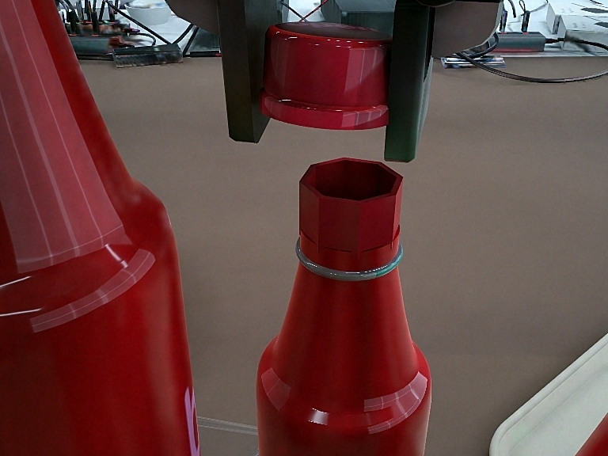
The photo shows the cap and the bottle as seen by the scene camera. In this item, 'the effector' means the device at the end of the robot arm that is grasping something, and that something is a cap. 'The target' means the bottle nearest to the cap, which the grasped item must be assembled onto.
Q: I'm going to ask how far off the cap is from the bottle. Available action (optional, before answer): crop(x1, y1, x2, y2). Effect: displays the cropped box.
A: crop(140, 0, 450, 310)
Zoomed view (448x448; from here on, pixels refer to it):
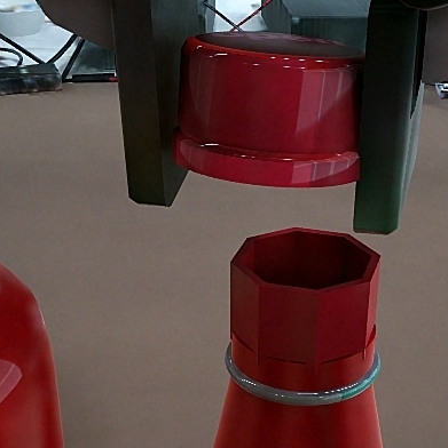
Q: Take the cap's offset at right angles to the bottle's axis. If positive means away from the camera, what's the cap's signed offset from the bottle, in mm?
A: -1 mm
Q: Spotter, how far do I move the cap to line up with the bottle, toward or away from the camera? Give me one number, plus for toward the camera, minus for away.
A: -1 mm
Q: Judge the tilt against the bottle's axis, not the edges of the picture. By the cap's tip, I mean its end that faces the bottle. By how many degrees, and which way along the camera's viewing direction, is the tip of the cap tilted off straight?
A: 8° toward the camera
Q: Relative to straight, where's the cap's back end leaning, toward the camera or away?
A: It's leaning away from the camera.
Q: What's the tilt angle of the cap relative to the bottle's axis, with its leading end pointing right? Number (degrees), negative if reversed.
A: -4
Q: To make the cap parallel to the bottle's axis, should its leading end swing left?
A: no
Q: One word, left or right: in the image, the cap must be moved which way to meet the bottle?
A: right
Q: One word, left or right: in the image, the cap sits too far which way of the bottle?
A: left
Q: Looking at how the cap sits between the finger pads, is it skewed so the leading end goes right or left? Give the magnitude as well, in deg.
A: 0°
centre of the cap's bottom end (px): (268, 162)
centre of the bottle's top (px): (306, 258)
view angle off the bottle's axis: 64°
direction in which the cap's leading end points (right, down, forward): [-0.08, 0.92, 0.39]
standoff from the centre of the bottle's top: 16 mm
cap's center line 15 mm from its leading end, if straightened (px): (270, 62)
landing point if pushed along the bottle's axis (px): (266, 259)
